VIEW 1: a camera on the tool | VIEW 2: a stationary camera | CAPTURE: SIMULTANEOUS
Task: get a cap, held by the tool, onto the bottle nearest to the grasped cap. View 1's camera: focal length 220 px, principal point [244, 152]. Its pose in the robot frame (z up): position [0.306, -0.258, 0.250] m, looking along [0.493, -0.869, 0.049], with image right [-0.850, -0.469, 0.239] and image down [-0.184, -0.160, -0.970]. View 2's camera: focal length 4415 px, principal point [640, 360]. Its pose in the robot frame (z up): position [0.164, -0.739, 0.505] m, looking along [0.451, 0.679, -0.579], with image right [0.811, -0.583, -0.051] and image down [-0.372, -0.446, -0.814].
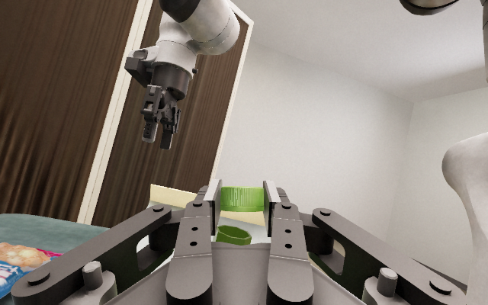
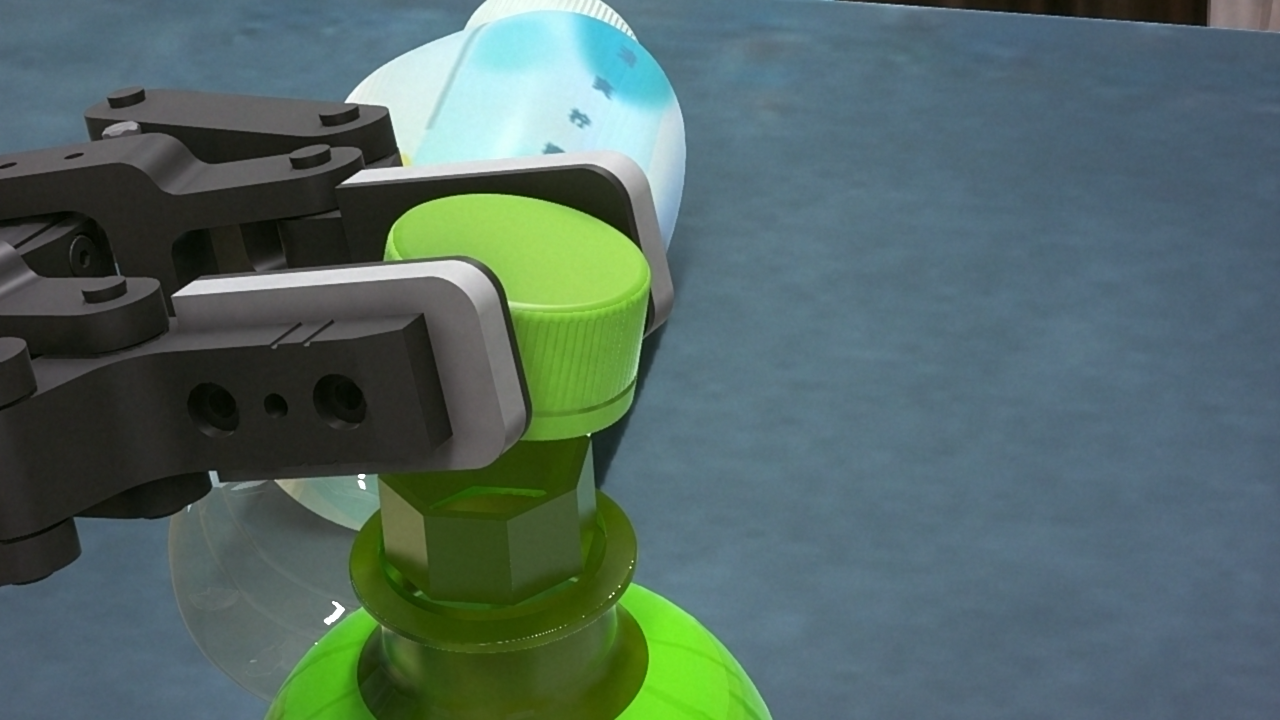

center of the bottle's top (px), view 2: [484, 457]
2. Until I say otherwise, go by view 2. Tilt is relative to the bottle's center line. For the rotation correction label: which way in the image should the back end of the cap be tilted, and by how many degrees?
Left, 13°
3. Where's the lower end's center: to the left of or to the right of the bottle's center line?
right
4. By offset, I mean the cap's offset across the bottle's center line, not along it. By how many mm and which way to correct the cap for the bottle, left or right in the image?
2.6 mm left
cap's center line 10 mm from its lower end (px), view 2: [513, 295]
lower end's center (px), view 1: [242, 210]
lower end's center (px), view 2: [499, 375]
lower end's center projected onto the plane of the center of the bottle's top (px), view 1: [237, 230]
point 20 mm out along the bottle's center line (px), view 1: [241, 202]
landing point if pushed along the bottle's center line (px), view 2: [508, 475]
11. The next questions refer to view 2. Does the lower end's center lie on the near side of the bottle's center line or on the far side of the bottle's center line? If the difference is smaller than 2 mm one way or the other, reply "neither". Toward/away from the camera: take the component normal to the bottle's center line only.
near side
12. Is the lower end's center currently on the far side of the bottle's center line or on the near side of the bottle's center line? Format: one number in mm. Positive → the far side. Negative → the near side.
-3.9
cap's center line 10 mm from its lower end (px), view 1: [242, 195]
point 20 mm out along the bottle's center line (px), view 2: [471, 313]
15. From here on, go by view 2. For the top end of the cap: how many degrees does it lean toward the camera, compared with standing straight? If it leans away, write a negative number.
-7°
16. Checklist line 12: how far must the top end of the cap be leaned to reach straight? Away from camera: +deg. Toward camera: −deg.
-7°
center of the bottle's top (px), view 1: [233, 231]
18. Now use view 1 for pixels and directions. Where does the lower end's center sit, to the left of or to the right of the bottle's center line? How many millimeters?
right, 1.9 mm
